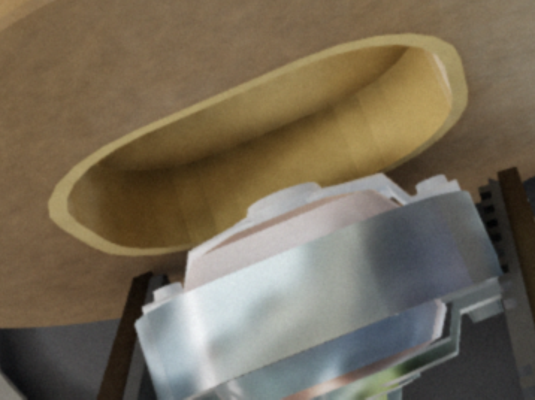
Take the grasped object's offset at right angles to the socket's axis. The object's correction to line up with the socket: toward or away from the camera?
Toward
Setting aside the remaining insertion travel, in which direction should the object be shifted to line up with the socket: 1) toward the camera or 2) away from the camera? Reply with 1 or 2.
1
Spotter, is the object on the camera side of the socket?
No
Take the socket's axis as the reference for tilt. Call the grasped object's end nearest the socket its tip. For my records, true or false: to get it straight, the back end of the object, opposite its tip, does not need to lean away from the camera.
True
